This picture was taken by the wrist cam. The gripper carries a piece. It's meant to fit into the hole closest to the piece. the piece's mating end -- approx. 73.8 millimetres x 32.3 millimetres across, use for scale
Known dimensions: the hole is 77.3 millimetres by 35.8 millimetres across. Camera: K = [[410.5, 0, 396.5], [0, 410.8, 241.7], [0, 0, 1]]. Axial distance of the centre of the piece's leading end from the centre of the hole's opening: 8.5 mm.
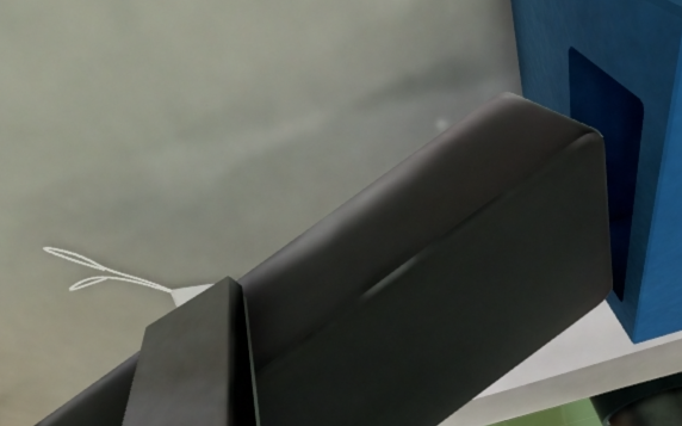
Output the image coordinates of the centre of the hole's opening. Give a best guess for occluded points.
(598, 188)

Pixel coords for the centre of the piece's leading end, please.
(570, 198)

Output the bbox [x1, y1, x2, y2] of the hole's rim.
[567, 39, 645, 304]

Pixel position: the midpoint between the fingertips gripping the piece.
(293, 355)

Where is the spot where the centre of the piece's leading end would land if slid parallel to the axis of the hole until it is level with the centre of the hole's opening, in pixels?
(598, 188)

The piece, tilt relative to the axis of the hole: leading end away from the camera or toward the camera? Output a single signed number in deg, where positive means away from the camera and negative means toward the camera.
10

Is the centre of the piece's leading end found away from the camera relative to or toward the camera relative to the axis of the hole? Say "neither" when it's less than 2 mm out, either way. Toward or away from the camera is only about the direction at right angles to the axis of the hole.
neither

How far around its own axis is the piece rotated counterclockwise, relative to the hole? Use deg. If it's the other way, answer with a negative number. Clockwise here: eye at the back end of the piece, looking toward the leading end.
0
